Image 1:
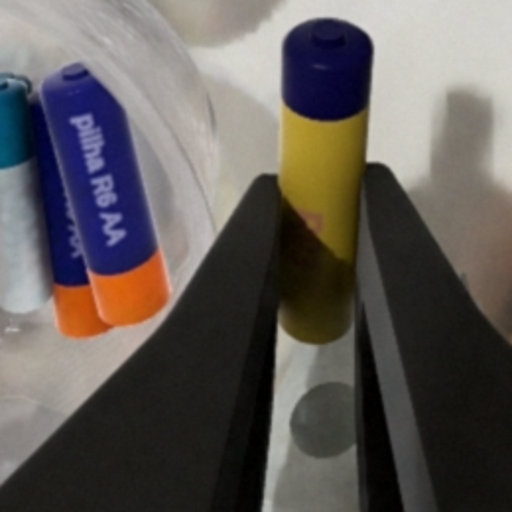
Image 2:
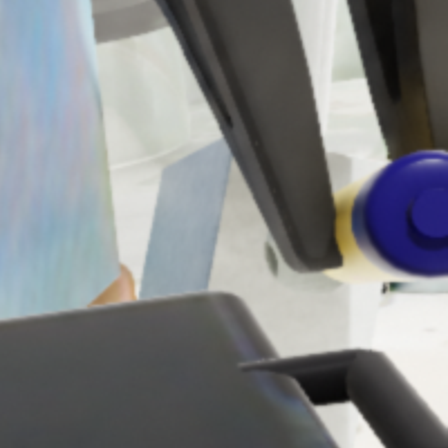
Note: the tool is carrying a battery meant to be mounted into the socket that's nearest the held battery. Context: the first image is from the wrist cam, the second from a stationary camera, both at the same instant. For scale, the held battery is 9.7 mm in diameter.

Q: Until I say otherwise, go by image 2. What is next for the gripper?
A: Tilt the battery's rear end 15° further from the camera, pivoting on its leading end. Shift the battery 3 mm further from the camera. Then slide it straight in.
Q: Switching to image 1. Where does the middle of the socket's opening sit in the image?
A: [328, 418]
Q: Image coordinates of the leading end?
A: [315, 314]
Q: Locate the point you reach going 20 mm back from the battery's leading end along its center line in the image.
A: [321, 190]
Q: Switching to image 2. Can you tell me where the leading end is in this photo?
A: [355, 236]
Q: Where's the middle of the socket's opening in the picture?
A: [310, 250]
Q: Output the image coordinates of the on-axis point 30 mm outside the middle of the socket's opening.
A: [432, 221]
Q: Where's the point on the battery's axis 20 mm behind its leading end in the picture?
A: [388, 227]
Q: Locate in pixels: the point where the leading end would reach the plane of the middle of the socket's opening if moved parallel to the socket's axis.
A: [284, 253]
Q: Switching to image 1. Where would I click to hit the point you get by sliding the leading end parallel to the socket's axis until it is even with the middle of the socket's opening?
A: [350, 416]
